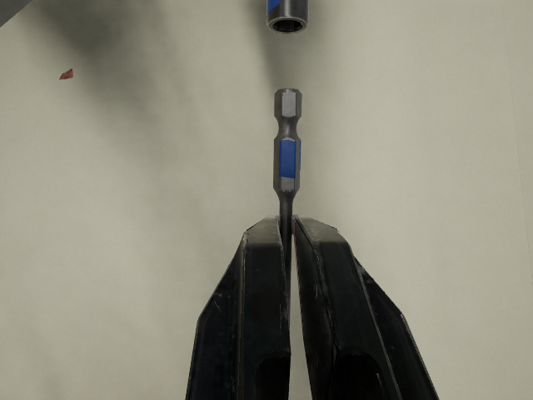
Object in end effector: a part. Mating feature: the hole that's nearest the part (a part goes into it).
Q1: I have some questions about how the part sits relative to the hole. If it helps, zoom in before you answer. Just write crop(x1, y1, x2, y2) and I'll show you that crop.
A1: crop(180, 0, 390, 210)
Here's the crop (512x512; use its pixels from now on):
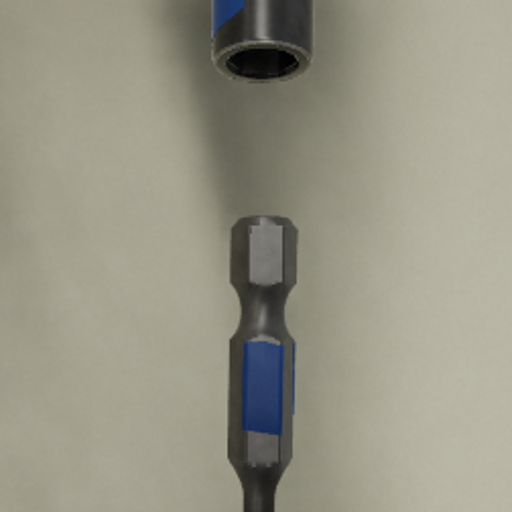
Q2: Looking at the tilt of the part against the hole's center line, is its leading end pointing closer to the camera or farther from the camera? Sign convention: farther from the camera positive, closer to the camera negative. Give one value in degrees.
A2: -7.6
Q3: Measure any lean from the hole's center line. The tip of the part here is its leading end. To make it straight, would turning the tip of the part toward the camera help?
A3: No
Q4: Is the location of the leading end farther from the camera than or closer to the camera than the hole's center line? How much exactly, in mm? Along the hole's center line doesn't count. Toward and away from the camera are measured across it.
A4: farther, 3 mm
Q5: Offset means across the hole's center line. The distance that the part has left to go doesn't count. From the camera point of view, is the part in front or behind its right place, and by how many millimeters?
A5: Behind, 3 mm
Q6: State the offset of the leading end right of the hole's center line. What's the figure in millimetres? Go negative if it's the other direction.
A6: 0
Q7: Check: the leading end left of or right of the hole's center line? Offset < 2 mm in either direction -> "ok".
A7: ok
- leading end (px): (264, 218)
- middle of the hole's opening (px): (262, 64)
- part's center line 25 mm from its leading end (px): (259, 454)
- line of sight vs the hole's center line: 67.8°
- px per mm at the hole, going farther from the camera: 4.0
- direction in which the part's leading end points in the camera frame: [0.01, -0.99, -0.16]
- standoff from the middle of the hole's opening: 15 mm
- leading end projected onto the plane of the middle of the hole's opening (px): (266, 74)
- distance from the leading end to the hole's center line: 3 mm
